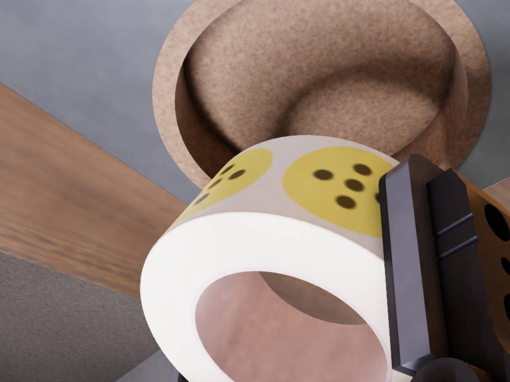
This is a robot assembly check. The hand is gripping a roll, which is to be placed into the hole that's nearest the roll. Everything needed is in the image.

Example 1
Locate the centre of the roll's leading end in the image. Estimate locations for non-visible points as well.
(329, 262)
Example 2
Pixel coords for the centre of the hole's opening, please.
(322, 123)
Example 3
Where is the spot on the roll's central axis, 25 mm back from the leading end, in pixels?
(291, 341)
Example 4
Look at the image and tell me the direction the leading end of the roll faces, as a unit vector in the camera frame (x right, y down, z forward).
[0.31, -0.62, 0.72]
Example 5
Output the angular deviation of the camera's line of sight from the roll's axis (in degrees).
43°
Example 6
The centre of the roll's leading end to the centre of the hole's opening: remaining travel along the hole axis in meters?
0.0300 m
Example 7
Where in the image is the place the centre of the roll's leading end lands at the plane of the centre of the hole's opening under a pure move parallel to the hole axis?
(324, 168)
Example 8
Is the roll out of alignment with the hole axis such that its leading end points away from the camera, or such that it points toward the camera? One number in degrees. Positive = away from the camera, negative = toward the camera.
15
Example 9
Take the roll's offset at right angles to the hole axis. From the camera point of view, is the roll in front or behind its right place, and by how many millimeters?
Behind, 14.9 mm
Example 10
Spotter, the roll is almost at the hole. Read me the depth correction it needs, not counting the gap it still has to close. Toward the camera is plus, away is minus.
+14.9 mm
